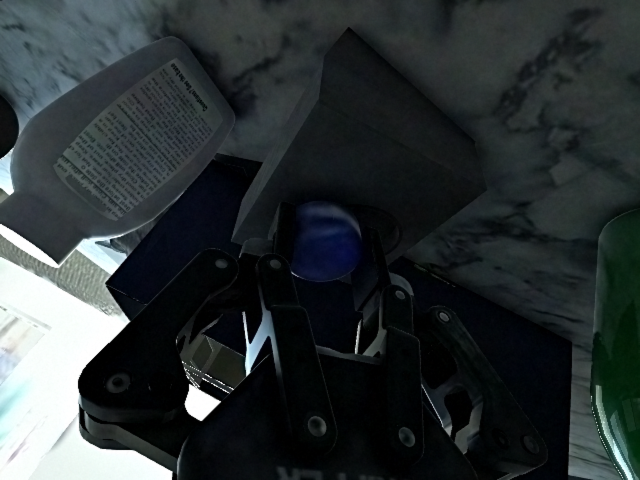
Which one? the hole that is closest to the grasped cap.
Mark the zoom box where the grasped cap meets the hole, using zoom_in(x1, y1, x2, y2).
zoom_in(170, 70, 450, 350)
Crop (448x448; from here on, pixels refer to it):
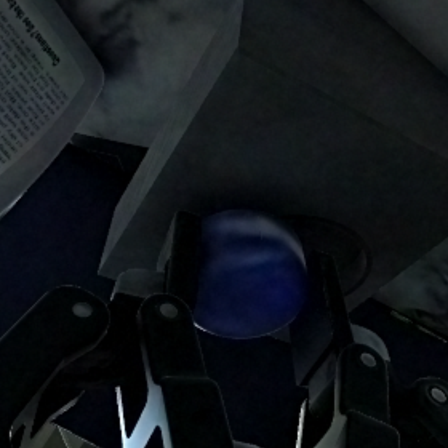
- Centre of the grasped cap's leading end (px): [240, 259]
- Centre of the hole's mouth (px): [296, 265]
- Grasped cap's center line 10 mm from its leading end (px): [240, 281]
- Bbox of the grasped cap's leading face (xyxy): [177, 208, 302, 303]
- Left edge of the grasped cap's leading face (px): [176, 259]
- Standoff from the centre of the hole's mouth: 6.7 mm
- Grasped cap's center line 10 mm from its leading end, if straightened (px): [237, 285]
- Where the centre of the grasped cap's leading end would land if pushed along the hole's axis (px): [241, 242]

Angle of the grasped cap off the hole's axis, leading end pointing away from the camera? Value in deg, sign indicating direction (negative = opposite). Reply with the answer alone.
11

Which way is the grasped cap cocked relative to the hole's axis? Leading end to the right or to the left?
Left

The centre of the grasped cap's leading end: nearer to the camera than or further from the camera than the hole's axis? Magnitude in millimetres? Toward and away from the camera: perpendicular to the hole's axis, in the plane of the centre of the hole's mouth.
9.8 mm nearer

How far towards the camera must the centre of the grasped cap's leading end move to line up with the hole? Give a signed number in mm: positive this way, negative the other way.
-9.8

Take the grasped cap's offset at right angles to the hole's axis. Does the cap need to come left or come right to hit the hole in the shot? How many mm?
Right, 17.9 mm

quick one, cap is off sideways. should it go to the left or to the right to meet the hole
to the right
